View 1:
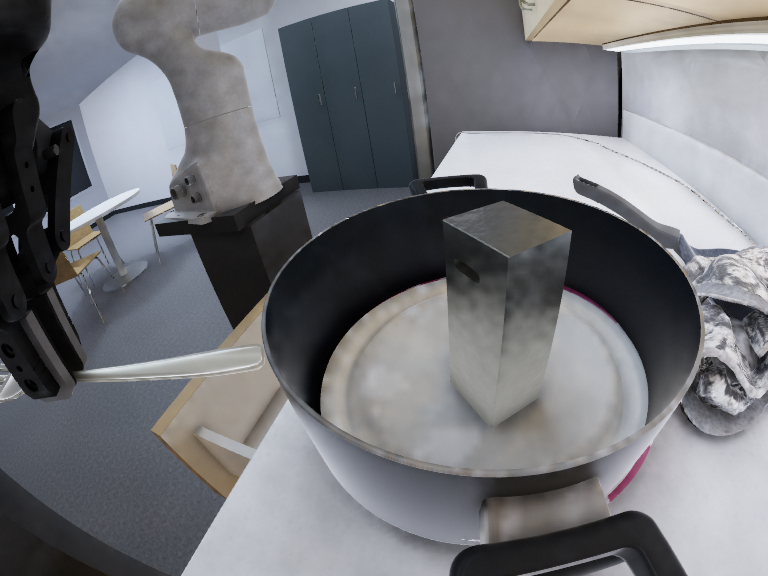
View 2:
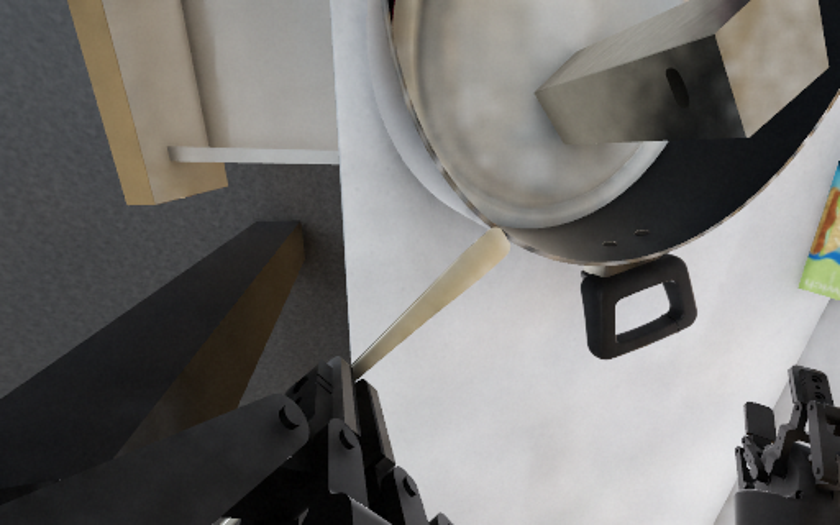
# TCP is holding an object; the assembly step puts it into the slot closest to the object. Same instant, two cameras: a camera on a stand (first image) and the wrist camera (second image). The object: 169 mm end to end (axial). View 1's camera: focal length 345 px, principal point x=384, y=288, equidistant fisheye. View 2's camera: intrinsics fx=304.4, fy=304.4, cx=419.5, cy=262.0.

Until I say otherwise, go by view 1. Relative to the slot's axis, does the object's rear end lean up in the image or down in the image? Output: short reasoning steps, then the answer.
Leading end at x=263, y=354
50 mm back along its center line: x=142, y=371
If it were straight, that would be at x=151, y=397
The difference has a component of 27.8 px up in the image
At about 2.62 px/mm, that's 27.8 / 2.62 = 10.6 mm
Its rear end leans asin(10.6 / 50) = 12° that way, so its leading end points down in the image
Answer: Up

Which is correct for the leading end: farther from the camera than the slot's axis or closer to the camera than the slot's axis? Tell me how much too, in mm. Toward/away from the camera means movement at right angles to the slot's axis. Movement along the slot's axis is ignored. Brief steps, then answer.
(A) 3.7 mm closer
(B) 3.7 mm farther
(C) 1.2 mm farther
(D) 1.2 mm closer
View 1: leading end at x=263, y=354, slot at x=466, y=270
View 2: leading end at x=504, y=236, slot at x=678, y=88
Let g be the gap along the axis, d the offset away from view 1's camera, and s the offset downward in view 1
s ≈ 1.1 mm
In view 1 it looks 77.6 mm out along the axis: 0.86 g + 0.5 d = 77.6
In view 2 it looks -3.5 mm across the axis (down is positive): -0.99 d + 0.12 s = -3.5
Solving: g = 88.1 mm, d = 3.7 mm
Answer: B

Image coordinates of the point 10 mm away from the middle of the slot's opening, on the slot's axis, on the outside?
x=446, y=278

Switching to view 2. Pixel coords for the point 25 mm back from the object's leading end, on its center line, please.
x=462, y=275

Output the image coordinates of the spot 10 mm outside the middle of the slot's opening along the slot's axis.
x=658, y=107

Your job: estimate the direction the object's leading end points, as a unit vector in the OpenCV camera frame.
[0.74, -0.65, 0.13]

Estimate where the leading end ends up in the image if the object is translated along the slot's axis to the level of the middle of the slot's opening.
x=668, y=85

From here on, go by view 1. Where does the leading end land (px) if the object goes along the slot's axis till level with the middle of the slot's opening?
x=463, y=274

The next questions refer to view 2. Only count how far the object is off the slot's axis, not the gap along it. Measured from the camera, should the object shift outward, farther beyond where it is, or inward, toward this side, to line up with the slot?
Inward
